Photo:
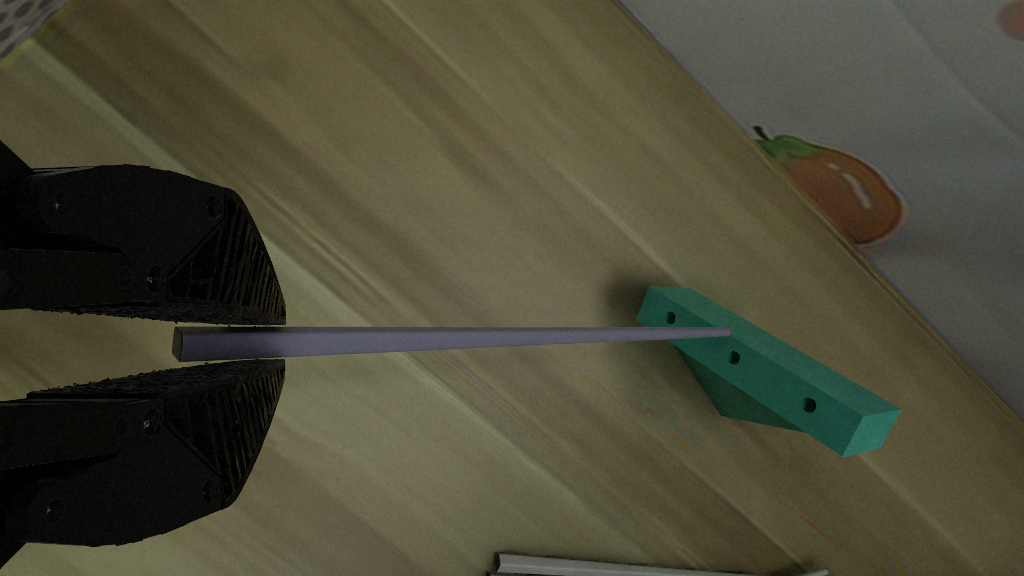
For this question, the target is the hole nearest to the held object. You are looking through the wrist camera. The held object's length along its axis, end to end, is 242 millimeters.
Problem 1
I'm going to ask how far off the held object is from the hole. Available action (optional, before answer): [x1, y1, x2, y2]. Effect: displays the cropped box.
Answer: [700, 280, 800, 380]
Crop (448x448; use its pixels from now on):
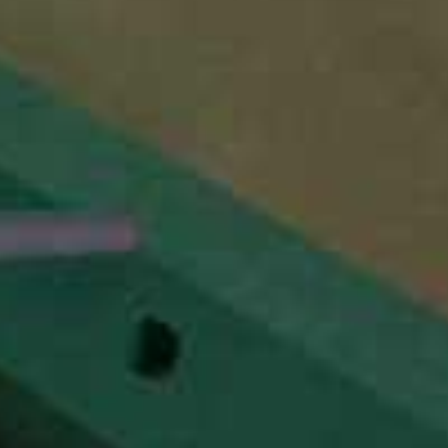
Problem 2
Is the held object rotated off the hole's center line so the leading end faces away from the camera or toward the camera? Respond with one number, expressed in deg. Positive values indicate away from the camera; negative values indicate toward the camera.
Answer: 0
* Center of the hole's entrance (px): (151, 348)
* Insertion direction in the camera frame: [0.77, 0.03, 0.64]
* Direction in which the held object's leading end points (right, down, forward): [0.76, 0.03, 0.64]
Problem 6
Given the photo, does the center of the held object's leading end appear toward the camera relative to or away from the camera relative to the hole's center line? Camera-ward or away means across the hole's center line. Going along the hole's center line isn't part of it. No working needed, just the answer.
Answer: Toward
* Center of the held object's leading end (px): (129, 232)
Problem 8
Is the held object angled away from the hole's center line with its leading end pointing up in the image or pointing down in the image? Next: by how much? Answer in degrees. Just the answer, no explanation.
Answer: 0°
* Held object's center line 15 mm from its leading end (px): (44, 234)
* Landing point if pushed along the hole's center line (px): (197, 230)
